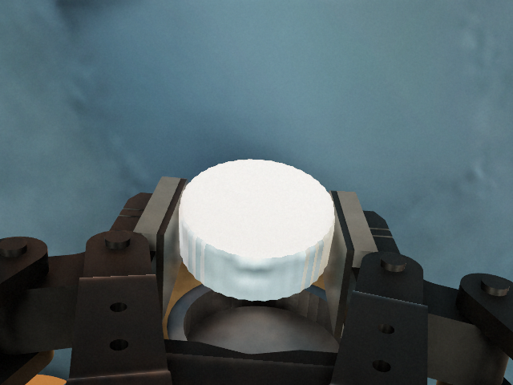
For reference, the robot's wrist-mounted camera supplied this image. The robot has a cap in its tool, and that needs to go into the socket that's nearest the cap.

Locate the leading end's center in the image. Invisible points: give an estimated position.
(254, 244)
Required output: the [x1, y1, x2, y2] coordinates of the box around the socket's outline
[183, 281, 348, 380]
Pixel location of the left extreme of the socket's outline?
(184, 317)
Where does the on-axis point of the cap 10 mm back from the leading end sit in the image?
(257, 215)
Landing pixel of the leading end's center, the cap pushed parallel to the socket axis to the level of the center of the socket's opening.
(249, 304)
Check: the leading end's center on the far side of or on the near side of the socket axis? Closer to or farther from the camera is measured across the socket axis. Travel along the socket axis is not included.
far side
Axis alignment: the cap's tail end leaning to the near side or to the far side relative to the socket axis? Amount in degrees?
near side, 16°
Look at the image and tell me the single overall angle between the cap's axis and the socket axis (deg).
16°
